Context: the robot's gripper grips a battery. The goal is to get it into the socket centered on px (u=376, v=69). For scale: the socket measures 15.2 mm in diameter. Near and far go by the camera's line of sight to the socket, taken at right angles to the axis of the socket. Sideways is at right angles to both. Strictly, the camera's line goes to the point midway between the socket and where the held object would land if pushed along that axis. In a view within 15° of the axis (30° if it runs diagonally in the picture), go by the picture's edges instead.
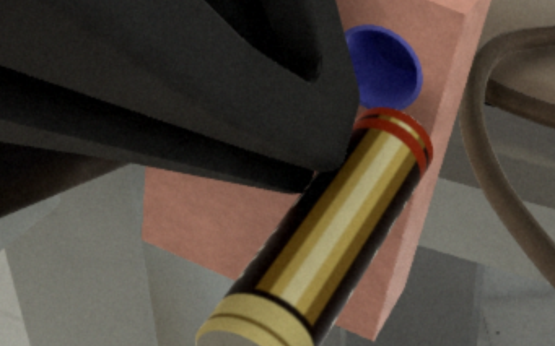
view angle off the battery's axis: 45°
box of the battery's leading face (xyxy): [355, 104, 435, 173]
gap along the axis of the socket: 13 mm
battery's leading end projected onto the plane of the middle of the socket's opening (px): (423, 101)
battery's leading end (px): (395, 139)
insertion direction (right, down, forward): [0.30, -0.50, 0.81]
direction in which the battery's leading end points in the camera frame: [0.33, -0.59, 0.74]
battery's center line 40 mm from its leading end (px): (276, 316)

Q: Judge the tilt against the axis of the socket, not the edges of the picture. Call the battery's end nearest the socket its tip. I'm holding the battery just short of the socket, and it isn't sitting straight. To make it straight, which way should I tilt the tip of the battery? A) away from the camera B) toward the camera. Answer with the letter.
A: A

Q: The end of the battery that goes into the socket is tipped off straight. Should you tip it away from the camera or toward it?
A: away

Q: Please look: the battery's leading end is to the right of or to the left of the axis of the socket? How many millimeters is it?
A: right, 10 mm

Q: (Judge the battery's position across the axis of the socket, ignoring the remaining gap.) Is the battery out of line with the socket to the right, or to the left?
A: right
